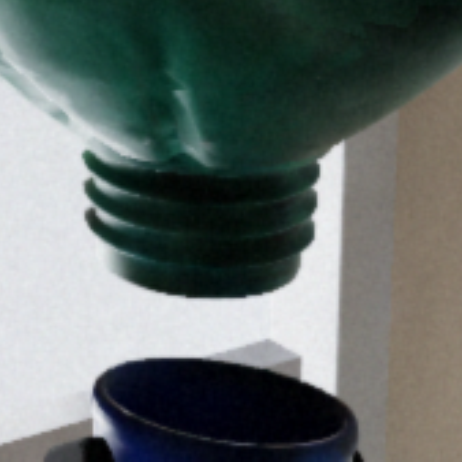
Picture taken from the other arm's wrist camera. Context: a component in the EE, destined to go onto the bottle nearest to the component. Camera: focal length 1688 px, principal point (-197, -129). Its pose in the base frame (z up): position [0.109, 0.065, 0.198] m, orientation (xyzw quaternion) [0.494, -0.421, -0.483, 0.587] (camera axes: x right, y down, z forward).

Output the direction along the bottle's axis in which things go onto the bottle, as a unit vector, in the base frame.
[0.00, 0.00, -1.00]
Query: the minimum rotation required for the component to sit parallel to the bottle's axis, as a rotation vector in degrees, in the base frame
[6, -6, 0]
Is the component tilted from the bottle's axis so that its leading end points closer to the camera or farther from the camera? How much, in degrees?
8° farther
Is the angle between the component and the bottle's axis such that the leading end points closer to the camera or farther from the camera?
Farther
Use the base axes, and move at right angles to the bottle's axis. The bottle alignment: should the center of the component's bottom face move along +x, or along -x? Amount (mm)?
8.6 mm -x
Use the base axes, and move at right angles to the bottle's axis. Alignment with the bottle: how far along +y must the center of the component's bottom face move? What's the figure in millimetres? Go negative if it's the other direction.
+0.3
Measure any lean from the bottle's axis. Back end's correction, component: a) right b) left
a
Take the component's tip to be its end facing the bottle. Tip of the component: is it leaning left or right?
Right.
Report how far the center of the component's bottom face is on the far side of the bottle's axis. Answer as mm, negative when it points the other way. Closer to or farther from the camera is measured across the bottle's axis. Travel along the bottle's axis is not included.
-7.8
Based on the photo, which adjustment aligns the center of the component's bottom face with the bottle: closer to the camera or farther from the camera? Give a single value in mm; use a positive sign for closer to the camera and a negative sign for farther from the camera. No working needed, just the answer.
-7.8
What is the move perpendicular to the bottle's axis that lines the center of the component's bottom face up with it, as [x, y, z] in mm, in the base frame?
[-8.6, 0.3, 0.0]
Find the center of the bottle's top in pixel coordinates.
(197, 259)
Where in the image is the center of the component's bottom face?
(223, 399)
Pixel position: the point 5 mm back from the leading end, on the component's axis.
(220, 436)
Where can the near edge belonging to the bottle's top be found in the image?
(195, 300)
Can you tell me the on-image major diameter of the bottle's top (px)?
206
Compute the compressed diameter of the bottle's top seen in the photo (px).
76
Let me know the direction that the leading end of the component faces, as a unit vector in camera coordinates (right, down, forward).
[0.07, -1.00, -0.04]
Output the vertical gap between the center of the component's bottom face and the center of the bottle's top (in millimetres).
16.1
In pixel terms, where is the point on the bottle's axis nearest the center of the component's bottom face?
(194, 371)
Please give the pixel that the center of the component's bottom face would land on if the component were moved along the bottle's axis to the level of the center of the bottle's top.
(225, 284)
